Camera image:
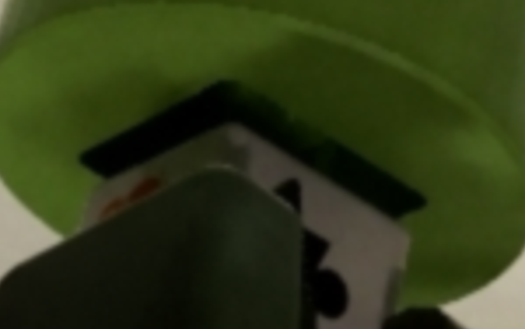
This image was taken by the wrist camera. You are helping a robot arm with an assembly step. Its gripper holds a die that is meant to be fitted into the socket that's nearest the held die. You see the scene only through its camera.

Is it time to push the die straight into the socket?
Yes. It's lined up and straight, so slide it straight in.

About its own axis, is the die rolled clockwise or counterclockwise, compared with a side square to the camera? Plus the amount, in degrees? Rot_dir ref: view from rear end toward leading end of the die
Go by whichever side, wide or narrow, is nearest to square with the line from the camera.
Clockwise, 33°

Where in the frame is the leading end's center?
[249, 204]

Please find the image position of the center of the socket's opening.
[249, 180]

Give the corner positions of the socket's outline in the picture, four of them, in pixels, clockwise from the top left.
[70, 159], [231, 75], [435, 202], [265, 272]

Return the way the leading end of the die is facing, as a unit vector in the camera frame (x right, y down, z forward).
[0.21, -0.79, 0.58]

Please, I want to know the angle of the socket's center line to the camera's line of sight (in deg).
60°

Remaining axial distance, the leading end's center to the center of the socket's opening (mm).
1.8 mm

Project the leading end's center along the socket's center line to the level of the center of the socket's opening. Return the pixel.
[255, 181]
